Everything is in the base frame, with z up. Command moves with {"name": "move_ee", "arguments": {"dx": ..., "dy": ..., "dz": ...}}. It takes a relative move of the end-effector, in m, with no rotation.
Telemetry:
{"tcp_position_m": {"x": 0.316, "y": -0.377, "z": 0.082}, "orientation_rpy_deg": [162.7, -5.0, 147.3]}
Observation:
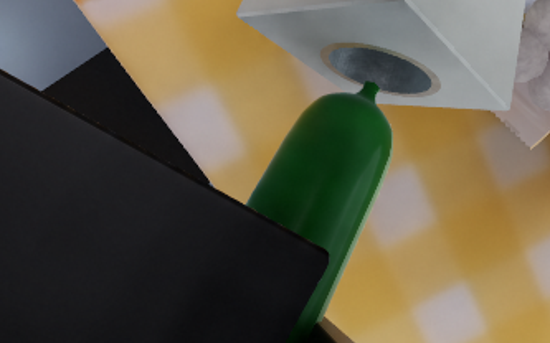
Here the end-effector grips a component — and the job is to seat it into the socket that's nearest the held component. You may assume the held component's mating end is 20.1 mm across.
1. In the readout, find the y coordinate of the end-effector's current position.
-0.377
